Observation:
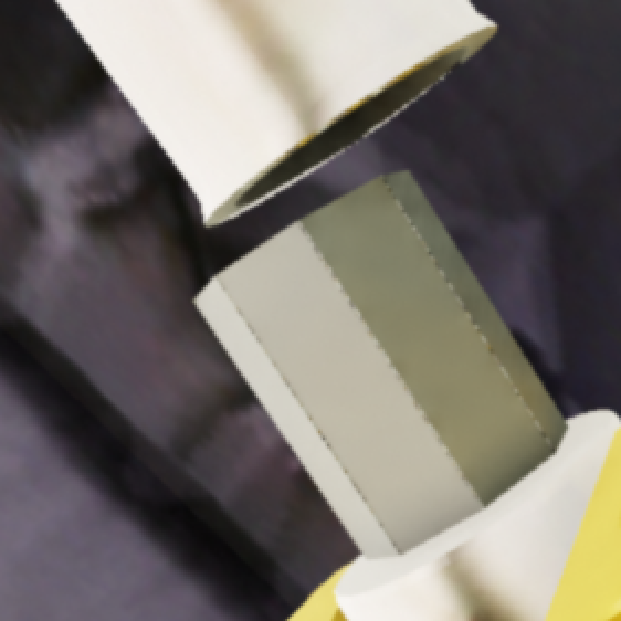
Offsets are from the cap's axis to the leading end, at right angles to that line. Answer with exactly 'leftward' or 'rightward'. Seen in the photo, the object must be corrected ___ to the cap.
rightward

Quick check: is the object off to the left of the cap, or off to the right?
It's off to the left.

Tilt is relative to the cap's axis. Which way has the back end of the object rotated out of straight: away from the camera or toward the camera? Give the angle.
Toward the camera, 4°

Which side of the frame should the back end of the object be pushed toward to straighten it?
Right

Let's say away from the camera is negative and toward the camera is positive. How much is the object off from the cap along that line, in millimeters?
-2.6 mm

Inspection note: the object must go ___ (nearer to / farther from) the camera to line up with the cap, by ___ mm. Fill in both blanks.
Nearer to, 2.6 mm

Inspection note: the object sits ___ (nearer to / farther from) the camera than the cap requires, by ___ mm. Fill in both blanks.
Farther from, 2.6 mm
